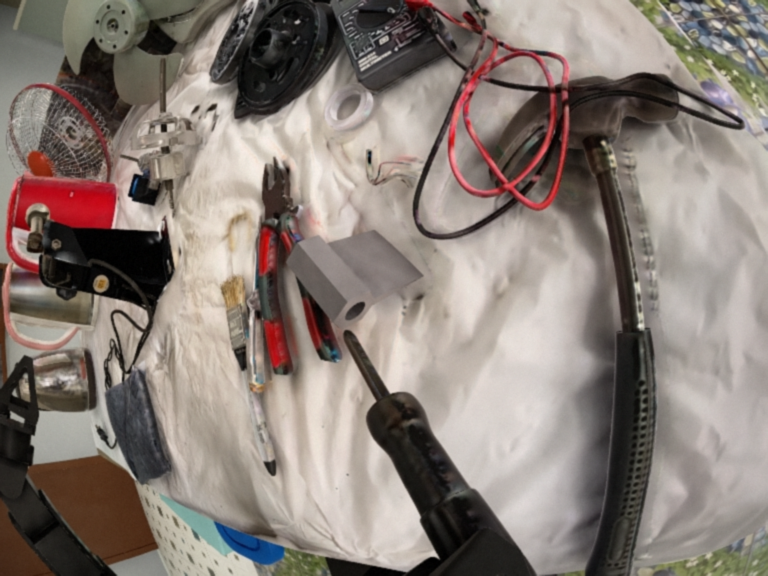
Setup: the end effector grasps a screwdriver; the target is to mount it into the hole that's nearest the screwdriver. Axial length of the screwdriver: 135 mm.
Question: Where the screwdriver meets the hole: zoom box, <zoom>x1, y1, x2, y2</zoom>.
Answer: <zoom>290, 280, 390, 380</zoom>
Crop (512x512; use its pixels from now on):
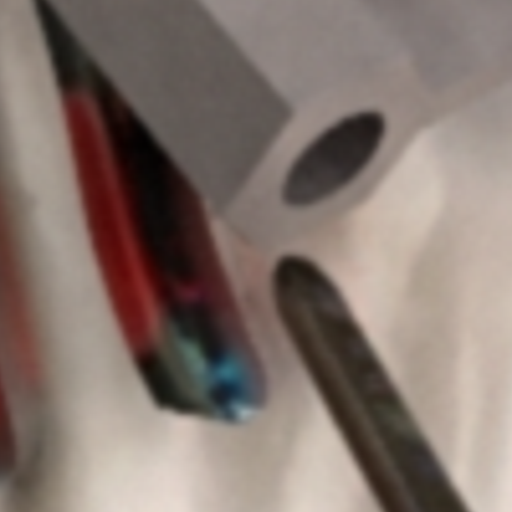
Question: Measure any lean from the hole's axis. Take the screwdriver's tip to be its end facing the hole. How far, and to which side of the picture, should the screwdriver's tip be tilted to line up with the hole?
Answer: 7° to the left
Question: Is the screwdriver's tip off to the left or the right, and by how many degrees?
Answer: The right, 7°
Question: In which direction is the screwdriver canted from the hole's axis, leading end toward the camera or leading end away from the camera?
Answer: Away
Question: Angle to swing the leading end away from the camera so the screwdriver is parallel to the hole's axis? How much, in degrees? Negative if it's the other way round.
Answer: -27
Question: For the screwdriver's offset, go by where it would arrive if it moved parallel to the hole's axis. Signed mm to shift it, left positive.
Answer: -9.5 mm
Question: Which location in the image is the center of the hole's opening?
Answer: (334, 160)
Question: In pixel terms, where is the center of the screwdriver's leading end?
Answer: (285, 260)
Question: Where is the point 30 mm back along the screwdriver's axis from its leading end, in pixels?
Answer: (404, 479)
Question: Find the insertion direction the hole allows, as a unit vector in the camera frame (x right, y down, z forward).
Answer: [-0.63, -0.66, 0.41]
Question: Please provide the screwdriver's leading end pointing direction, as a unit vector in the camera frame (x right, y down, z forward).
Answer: [-0.40, -0.49, 0.78]
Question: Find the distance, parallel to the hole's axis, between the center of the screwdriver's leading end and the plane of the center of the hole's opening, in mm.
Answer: 5.1 mm
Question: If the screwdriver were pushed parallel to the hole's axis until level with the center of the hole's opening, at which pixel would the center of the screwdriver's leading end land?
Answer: (253, 221)
